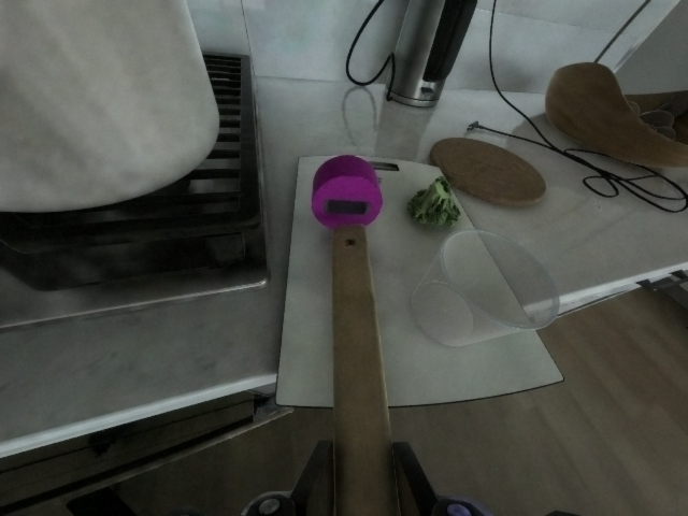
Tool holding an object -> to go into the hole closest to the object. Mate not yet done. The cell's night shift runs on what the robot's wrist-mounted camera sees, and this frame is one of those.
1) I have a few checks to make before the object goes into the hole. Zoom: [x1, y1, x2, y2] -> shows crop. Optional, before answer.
[230, 160, 430, 360]
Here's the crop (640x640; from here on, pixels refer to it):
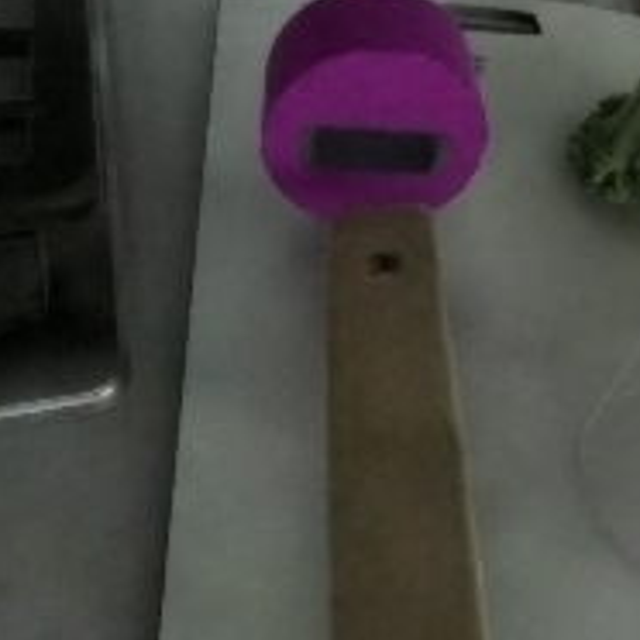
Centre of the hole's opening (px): (374, 151)
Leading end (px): (380, 211)
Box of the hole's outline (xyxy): [309, 127, 442, 173]
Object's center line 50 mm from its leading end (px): (391, 390)
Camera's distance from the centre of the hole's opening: 17.0 cm
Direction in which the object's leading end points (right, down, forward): [-0.03, -0.81, 0.59]
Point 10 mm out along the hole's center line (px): (376, 179)
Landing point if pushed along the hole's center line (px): (377, 173)
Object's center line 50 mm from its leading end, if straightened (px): (392, 391)
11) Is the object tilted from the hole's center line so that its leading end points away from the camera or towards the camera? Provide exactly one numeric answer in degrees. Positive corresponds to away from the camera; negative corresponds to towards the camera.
0.8
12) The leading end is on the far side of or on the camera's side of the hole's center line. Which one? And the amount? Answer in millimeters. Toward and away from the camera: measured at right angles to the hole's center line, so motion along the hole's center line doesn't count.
Far side, 7 mm
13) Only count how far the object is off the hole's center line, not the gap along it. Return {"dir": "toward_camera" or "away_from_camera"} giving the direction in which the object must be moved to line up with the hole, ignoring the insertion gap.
{"dir": "toward_camera"}
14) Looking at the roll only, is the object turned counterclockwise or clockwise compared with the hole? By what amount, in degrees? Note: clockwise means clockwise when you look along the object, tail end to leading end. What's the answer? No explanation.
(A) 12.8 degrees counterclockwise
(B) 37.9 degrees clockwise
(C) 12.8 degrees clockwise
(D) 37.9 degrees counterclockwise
A
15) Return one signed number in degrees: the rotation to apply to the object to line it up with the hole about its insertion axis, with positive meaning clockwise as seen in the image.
12.8
